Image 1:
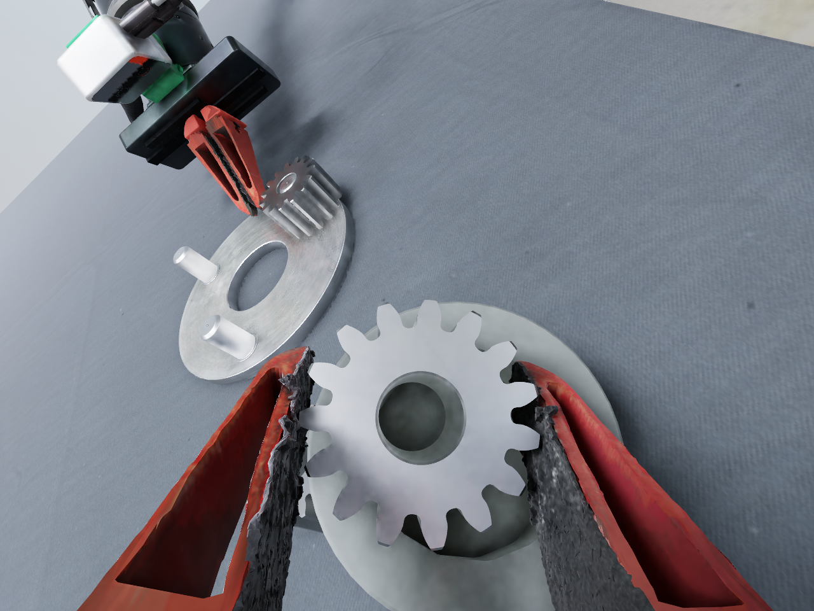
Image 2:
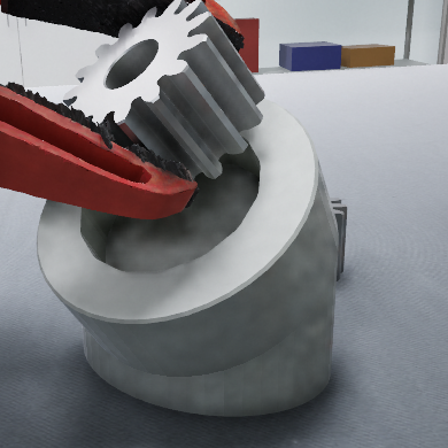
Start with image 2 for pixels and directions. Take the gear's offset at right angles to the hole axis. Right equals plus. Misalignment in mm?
12 mm
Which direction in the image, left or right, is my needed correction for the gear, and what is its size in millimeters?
Left, 12 mm
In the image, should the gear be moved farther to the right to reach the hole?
No
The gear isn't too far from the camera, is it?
Yes, it is.
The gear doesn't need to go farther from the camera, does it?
No, it doesn't.
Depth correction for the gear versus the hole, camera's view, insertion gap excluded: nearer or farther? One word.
nearer
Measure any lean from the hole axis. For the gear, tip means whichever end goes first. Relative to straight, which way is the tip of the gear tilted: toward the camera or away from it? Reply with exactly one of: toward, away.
toward
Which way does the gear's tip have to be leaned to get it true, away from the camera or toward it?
Away
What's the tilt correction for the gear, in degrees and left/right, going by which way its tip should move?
11° left
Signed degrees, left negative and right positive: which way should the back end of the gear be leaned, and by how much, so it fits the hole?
+11°
